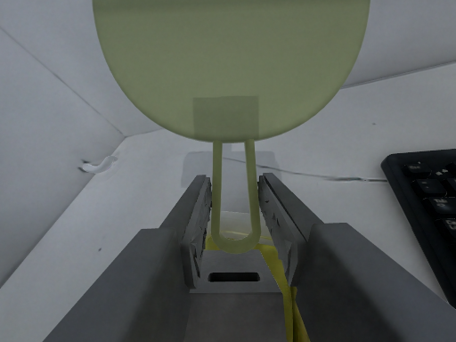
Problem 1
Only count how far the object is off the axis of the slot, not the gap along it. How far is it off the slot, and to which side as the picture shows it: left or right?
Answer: 1.5 mm to the right
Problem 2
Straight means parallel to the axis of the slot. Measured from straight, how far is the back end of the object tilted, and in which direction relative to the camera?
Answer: 14°, toward the camera
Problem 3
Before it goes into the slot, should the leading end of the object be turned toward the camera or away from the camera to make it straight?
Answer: toward
